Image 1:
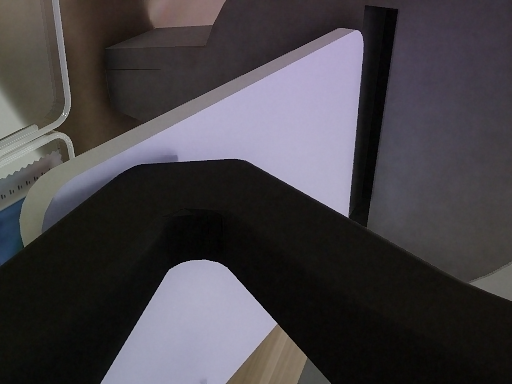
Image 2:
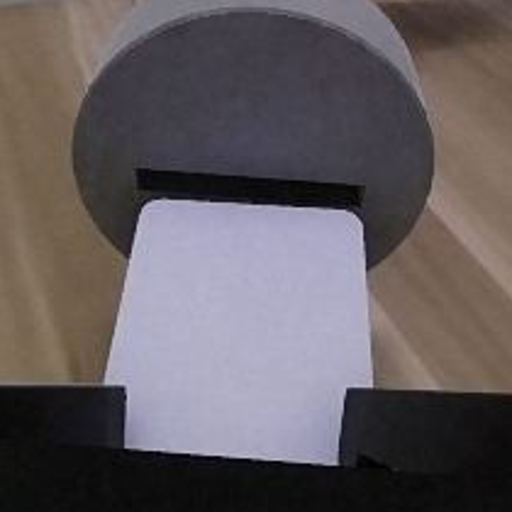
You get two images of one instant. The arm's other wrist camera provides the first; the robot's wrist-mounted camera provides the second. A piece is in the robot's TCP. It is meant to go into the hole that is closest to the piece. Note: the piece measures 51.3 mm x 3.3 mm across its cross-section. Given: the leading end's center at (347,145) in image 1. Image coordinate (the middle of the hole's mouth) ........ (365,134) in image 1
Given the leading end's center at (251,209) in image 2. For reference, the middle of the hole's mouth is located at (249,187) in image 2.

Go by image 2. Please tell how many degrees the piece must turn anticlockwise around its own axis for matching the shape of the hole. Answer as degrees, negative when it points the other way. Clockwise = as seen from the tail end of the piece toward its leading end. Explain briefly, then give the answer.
Across its leading end, its midline runs from (150,203) to (353,215)
Matched to the hole, that would run from (150,201) to (353,217)
So it's rolled about 2° anticlockwise
Answer: -2
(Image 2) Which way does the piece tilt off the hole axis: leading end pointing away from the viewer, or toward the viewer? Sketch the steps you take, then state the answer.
If it were straight, the piece would be seen about 40° from end-on
It's seen about 47° from end-on
Its tail end leans 47 - 40 = 7° away from the viewer, so its leading end points toward the viewer
Answer: toward
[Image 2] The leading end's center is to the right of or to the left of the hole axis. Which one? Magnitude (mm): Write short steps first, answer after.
Leading end at (251,209), hole at (249,187)
Gap along the axis ≈ 5.2 mm
Pushed straight in, it lands at (252,195)
Its miss has a component of 3.3 px to the right
Scale that way ≈ 4.15 px/mm
Offset = 3.3 / 4.15 = 0.8 mm
Answer: right, 0.8 mm
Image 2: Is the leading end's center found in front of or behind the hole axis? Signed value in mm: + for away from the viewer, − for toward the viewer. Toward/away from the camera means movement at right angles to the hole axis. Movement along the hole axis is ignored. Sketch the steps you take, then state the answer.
Image 2: leading end at (251,209), hole at (249,187)
Image 1: leading end at (347,145), hole at (365,134)
Let g be the gap along the axis, d the offset away from image 2's camera, and s the offset to the right in image 2
s ≈ 0.8 mm
In image 2 it looks 5.0 mm out along the axis: 0.62 g + 0.78 d = 5.0
In image 1 it looks -1.6 mm across the axis (right is positive): -0.88 d + 0.47 s = -1.6
Solving: g = 5.2 mm, d = 2.2 mm
Answer: 2.2
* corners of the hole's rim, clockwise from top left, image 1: (365,5), (398,9), (365,239), (339,231)
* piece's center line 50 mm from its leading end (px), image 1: (205,267)
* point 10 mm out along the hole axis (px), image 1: (350,153)
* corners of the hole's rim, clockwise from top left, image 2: (135,168), (366,185), (360,207), (137,190)
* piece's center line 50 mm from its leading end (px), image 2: (237,402)
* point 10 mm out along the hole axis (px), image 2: (247,215)
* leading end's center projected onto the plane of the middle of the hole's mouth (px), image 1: (354,135)
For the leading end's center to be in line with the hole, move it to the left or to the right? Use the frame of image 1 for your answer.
right
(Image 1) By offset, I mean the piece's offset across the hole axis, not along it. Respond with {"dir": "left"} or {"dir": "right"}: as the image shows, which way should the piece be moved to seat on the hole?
{"dir": "right"}
